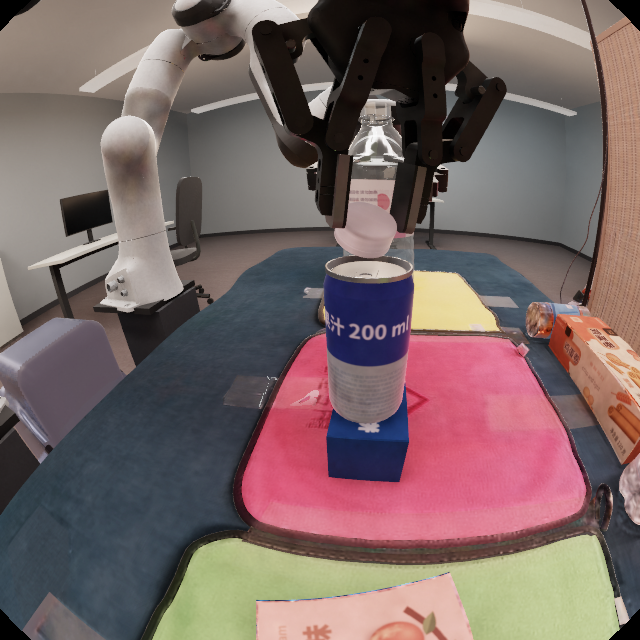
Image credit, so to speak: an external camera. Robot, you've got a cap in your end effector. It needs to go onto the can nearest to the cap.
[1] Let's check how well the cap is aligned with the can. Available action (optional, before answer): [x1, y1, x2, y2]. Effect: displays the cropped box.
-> [300, 180, 440, 320]
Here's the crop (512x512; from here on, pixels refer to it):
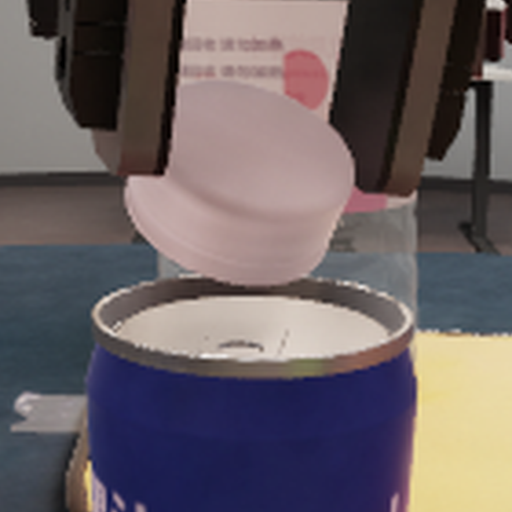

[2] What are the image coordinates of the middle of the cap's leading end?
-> (227, 212)

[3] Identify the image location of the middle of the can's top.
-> (252, 324)

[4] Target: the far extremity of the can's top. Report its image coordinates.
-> (251, 291)

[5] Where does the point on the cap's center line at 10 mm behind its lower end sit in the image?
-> (245, 163)

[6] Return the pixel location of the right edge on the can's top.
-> (387, 327)

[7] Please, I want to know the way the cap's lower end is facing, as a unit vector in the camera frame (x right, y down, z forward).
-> [-0.17, 0.54, 0.82]

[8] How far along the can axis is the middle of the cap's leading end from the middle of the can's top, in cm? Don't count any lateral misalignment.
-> 1.79 cm

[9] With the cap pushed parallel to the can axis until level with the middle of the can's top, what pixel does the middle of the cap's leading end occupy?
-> (228, 322)

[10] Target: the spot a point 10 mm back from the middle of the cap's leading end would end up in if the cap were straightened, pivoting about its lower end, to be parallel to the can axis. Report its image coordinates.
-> (226, 149)

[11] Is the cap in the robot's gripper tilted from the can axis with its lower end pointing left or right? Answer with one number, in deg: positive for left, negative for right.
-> 16

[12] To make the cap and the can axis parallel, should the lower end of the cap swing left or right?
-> right

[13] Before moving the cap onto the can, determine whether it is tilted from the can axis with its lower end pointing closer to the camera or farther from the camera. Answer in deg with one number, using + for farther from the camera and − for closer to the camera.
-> 29

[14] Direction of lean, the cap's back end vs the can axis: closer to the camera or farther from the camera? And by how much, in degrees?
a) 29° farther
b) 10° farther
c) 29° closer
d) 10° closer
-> c

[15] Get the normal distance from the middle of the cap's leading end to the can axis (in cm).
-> 0.40 cm
